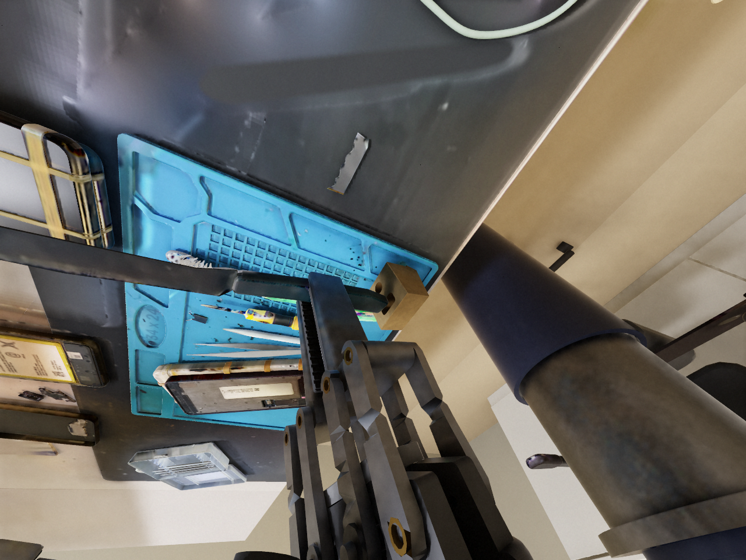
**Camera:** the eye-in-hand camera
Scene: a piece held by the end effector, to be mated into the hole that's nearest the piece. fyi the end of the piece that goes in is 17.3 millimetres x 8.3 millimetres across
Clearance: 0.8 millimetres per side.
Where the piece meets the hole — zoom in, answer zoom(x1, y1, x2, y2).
zoom(340, 260, 440, 360)
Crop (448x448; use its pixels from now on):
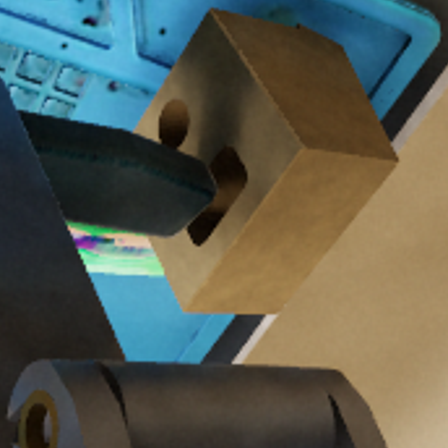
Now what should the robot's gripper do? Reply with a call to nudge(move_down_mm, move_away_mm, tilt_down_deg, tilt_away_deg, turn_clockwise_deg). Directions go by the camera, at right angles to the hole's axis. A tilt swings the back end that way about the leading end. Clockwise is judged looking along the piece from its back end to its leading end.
nudge(-0.2, 1.9, 3, -2, -2)
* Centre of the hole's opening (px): (212, 195)
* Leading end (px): (202, 195)
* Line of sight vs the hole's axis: 51°
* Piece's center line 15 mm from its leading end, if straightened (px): (131, 188)
